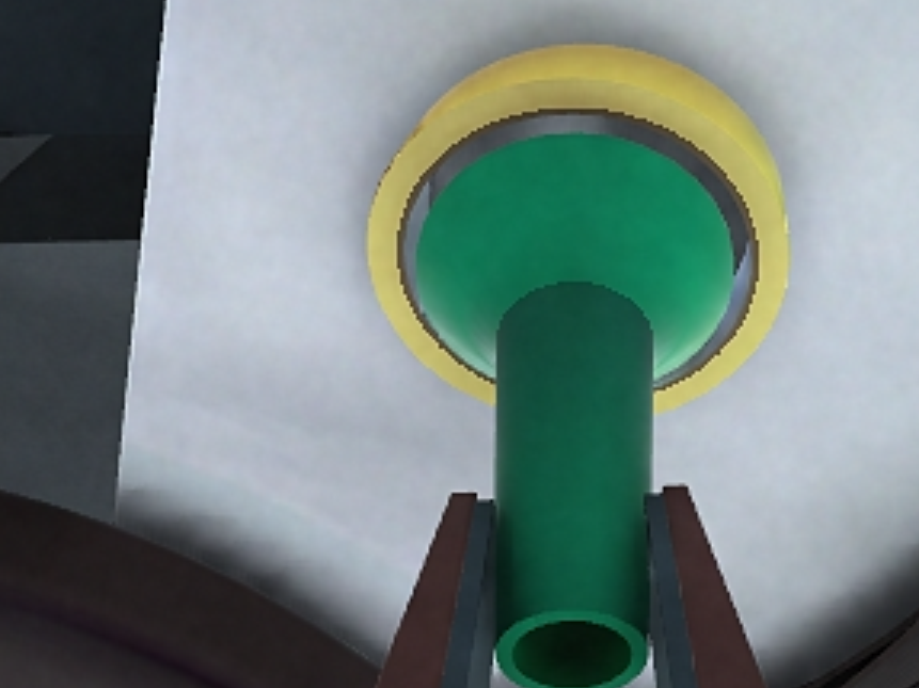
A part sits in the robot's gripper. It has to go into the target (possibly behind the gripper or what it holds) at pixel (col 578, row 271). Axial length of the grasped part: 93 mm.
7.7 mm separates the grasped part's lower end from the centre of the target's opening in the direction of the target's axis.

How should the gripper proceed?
Swing the part's tail end 5 degrees closer to the camera, pivoting on its leading end. Shift the part 4 mm farther from the camera. Then push it straight in.
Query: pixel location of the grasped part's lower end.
x=575, y=272
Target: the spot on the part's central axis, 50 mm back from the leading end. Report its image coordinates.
x=572, y=437
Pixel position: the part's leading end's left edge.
x=415, y=264
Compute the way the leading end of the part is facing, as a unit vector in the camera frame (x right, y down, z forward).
[-0.02, -0.62, 0.79]
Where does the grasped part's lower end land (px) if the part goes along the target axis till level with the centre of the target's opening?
x=576, y=254
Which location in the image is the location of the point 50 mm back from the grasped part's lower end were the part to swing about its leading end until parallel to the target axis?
x=564, y=420
